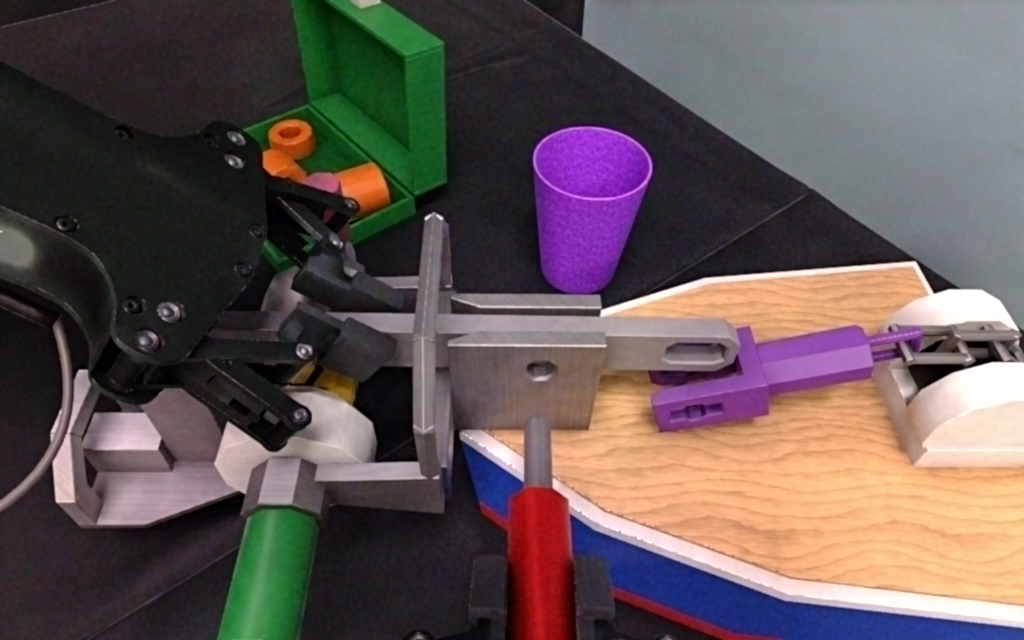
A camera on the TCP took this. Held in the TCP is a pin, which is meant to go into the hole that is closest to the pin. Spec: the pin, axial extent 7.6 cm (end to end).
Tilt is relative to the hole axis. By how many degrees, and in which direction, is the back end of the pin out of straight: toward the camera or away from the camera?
12°, toward the camera

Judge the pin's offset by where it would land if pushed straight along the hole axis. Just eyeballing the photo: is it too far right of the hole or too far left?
It's too far left.

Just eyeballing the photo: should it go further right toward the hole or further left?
It should go further right.

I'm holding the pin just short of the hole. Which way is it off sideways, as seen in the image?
Left.
